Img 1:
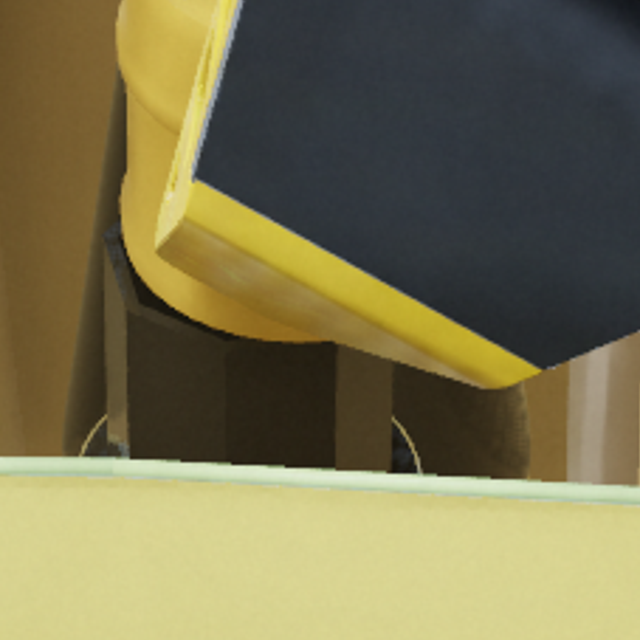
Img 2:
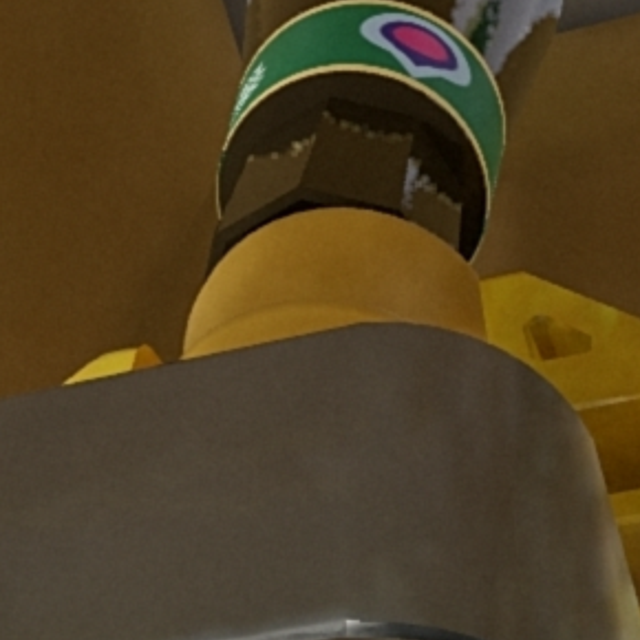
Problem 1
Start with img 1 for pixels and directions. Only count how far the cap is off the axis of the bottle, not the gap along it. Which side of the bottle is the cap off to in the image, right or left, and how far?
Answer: Right, 4.6 mm
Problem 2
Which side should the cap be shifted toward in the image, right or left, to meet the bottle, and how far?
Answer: Left, 4.6 mm
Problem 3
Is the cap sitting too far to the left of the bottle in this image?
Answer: No
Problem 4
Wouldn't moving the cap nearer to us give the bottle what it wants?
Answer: Yes
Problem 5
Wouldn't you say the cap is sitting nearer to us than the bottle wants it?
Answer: No
